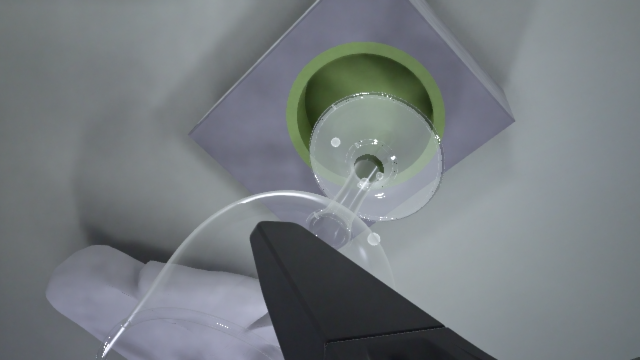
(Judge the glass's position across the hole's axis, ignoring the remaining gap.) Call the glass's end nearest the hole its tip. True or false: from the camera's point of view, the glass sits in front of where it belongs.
False
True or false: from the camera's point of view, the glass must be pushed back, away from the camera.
False
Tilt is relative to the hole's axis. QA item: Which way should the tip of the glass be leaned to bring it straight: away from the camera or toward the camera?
The tip should be leaned 3° toward the camera.
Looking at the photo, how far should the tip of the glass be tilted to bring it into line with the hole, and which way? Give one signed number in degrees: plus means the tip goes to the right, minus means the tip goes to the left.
-9°
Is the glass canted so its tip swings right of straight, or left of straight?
Right
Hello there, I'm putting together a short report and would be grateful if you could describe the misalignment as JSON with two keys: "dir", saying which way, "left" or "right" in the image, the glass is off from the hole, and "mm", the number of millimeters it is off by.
{"dir": "right", "mm": 7.4}
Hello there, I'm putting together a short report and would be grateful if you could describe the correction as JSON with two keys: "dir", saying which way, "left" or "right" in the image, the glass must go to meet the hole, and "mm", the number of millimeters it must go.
{"dir": "left", "mm": 7.4}
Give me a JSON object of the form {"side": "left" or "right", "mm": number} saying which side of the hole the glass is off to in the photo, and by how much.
{"side": "right", "mm": 7.4}
